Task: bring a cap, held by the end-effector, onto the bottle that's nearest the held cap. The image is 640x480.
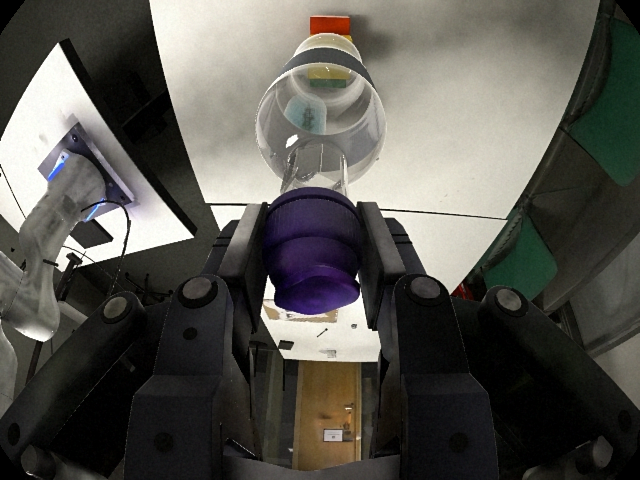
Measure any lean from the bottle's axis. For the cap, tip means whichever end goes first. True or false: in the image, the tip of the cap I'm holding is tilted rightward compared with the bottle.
False
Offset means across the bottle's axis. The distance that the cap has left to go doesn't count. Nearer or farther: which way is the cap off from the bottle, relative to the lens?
Nearer
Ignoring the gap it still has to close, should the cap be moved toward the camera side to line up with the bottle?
No
